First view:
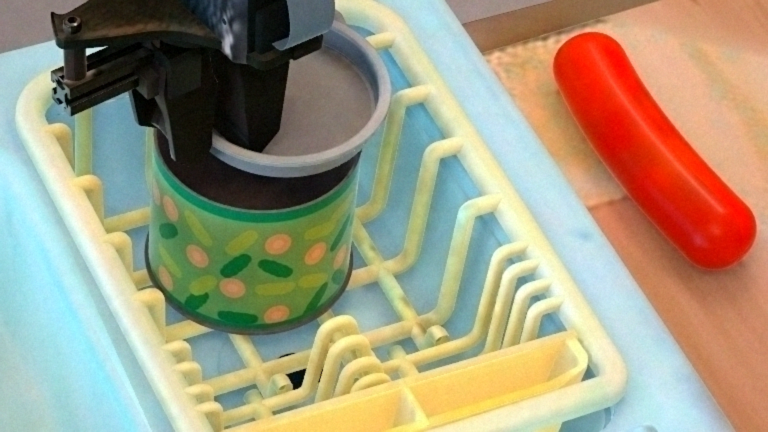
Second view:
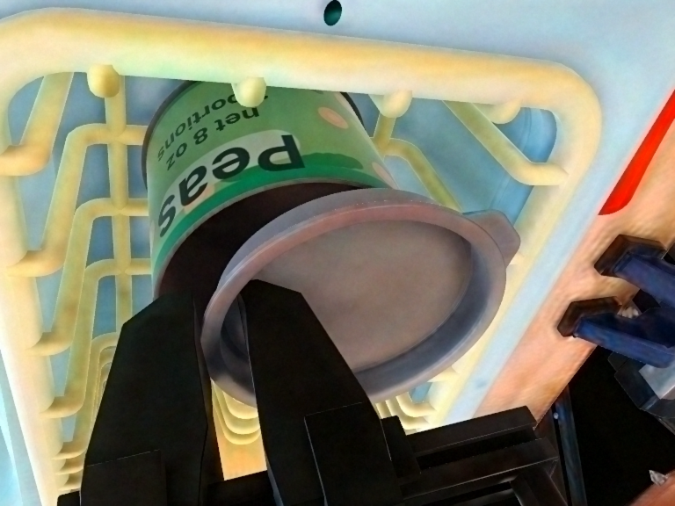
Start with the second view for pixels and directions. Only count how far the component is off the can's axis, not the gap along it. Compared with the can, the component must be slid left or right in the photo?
Left
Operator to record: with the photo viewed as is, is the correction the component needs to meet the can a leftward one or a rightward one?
Leftward
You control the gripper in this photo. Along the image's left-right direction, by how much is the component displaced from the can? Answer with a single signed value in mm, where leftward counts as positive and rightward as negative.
-10.5 mm
